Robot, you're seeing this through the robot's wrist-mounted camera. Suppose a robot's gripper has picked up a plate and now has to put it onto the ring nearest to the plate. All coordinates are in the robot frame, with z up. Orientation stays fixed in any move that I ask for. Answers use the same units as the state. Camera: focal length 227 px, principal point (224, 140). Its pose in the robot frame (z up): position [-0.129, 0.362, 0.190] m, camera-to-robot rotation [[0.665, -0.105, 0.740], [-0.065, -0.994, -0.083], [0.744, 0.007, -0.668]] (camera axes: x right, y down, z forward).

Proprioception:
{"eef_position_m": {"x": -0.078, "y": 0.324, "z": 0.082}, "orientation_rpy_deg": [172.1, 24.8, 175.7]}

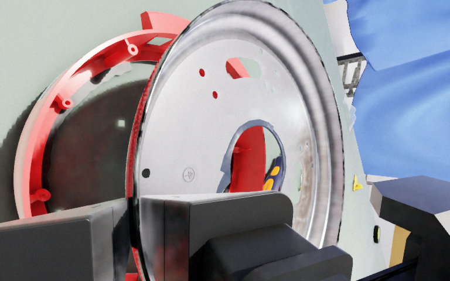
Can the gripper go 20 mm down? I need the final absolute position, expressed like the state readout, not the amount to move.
{"x": -0.078, "y": 0.324, "z": 0.062}
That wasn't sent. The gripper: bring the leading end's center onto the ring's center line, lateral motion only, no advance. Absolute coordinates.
{"x": -0.095, "y": 0.328, "z": 0.082}
